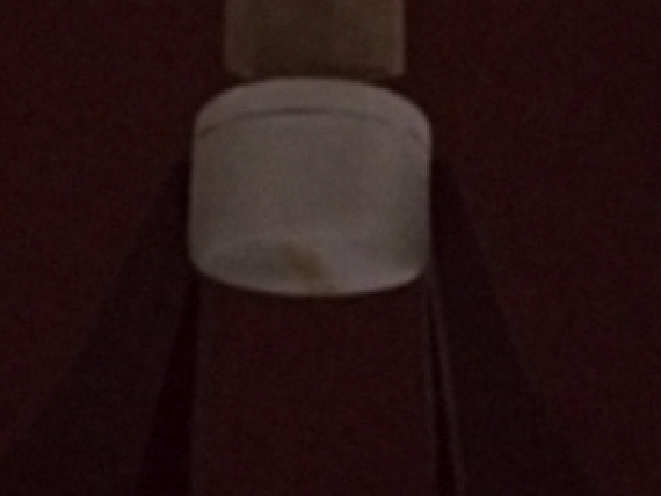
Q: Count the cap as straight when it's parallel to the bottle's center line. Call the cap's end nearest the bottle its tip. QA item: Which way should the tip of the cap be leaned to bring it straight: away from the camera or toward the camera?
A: The tip should be leaned 22° toward the camera.
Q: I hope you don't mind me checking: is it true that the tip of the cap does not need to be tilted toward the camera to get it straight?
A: No
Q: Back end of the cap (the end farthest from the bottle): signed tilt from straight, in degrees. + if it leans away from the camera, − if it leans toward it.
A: -22°
